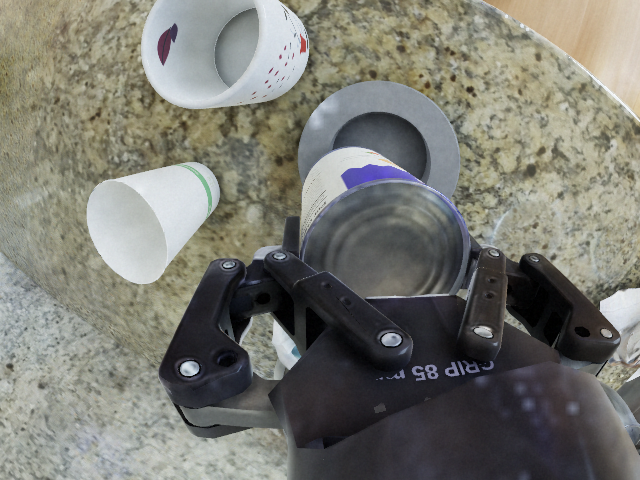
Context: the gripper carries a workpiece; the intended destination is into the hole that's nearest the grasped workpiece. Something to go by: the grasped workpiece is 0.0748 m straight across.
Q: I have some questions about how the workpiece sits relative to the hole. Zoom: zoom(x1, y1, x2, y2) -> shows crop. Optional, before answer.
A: zoom(210, 70, 470, 330)
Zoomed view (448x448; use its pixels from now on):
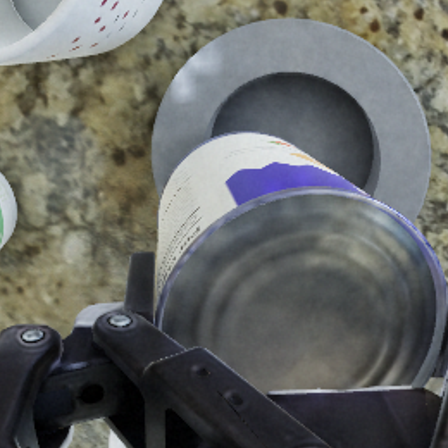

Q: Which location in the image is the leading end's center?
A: [245, 218]

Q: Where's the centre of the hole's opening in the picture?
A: [290, 162]

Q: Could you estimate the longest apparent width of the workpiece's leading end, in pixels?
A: 175

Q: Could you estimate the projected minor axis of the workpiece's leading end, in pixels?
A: 167

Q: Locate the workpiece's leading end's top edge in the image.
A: [248, 130]

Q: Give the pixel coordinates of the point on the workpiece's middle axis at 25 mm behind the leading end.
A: [255, 236]

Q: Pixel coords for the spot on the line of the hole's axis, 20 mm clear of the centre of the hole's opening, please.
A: [289, 172]

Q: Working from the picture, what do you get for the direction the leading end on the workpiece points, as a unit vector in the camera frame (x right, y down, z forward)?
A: [-0.04, -0.39, 0.92]

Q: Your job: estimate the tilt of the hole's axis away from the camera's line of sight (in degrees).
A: 12

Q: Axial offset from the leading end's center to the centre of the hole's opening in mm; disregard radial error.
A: Unclear when looking along the axis: roughly 14 to 40 mm. A look from the side would settle it.

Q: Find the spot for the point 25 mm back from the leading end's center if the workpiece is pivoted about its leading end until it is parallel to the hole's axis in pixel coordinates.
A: [239, 238]

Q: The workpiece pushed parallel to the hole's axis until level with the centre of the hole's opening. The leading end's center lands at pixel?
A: [249, 206]

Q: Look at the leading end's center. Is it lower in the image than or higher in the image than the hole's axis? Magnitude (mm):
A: 21.9 mm lower

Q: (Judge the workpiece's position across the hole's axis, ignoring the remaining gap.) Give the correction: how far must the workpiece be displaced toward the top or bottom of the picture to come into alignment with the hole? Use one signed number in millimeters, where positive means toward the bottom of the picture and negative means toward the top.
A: -21.9 mm

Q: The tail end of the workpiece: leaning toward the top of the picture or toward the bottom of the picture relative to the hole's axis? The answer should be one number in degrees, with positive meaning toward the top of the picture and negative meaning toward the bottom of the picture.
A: 3

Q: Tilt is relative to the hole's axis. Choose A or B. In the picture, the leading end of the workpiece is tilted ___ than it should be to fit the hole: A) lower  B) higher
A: A

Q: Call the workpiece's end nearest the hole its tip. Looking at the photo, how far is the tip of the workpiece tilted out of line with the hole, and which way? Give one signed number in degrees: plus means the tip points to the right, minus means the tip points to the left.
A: -13°

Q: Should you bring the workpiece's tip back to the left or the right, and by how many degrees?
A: The right, 13°
